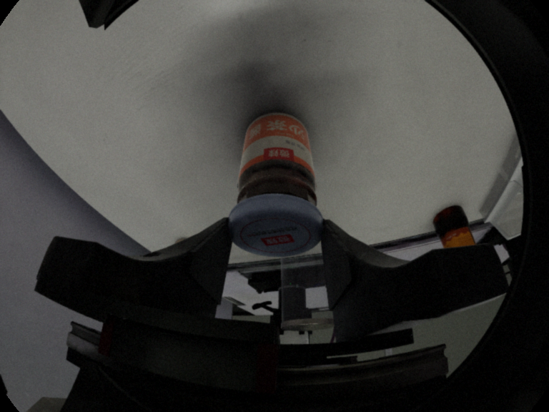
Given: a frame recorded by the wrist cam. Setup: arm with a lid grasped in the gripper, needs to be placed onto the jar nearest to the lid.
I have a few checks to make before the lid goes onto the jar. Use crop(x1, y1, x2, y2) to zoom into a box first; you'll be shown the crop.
crop(210, 170, 350, 310)
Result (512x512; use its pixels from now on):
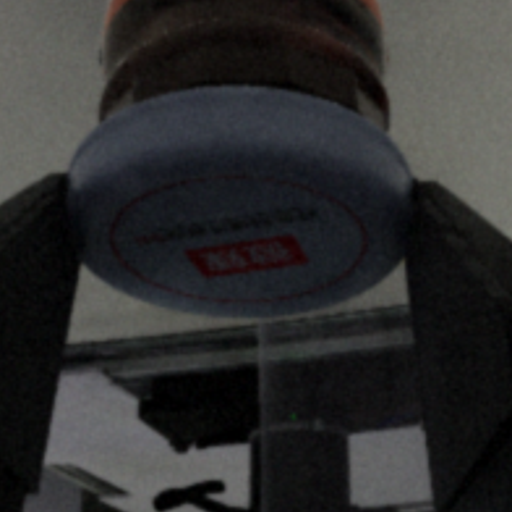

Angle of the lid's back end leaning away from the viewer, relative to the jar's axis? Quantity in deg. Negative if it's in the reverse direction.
0.5

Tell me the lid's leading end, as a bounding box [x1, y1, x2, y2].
[69, 84, 412, 273]

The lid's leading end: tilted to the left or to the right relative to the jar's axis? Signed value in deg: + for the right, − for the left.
0.9

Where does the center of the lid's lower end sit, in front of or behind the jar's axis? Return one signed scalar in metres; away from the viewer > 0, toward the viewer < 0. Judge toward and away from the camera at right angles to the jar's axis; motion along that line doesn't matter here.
-0.0059

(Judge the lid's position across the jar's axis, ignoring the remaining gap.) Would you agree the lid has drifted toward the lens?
Yes

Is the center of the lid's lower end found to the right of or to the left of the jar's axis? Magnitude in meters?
0.0008 m left

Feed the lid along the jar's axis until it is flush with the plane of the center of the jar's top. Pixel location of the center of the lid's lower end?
x=239, y=154

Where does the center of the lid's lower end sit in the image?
x=239, y=195

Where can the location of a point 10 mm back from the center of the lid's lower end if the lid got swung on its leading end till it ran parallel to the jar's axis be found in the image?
x=239, y=243

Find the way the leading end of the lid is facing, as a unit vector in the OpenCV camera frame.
[0.02, -0.80, 0.60]

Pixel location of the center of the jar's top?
x=244, y=172

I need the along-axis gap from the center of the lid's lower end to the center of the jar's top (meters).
0.0091

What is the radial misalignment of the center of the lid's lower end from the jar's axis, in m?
0.0059

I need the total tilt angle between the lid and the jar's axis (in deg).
1.0
